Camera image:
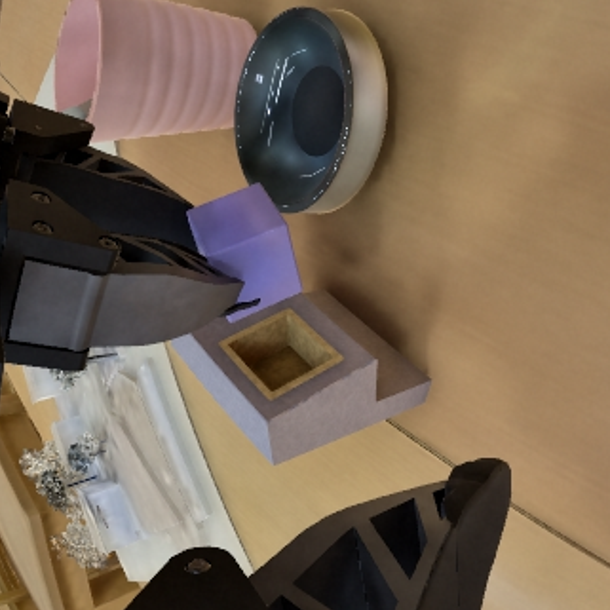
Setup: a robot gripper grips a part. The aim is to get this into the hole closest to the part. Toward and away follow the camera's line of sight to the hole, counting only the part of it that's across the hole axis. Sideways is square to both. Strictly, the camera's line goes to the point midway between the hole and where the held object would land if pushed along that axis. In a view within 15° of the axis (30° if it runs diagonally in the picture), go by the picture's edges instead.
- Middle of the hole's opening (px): [280, 351]
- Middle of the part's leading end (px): [253, 283]
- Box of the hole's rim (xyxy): [227, 314, 334, 392]
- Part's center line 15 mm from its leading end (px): [243, 249]
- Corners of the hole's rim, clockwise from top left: [227, 344], [288, 314], [334, 357], [271, 392]
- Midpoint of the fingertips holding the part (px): [253, 257]
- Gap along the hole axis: 37 mm
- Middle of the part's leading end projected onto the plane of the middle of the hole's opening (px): [260, 360]
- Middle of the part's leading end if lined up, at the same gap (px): [275, 274]

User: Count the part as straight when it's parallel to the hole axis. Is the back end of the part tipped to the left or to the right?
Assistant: left

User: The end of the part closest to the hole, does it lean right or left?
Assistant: It leans right.

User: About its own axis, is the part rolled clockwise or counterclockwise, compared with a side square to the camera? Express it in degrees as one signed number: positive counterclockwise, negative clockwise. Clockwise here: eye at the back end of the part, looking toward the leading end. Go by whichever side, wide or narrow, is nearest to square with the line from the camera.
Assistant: +8

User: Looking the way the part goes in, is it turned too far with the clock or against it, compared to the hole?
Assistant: With it

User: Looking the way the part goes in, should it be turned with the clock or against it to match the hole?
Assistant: Against it

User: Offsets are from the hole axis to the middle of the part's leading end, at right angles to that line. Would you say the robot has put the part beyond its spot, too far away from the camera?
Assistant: No

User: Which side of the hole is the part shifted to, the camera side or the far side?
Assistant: The camera side, 4 mm.
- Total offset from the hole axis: 9 mm
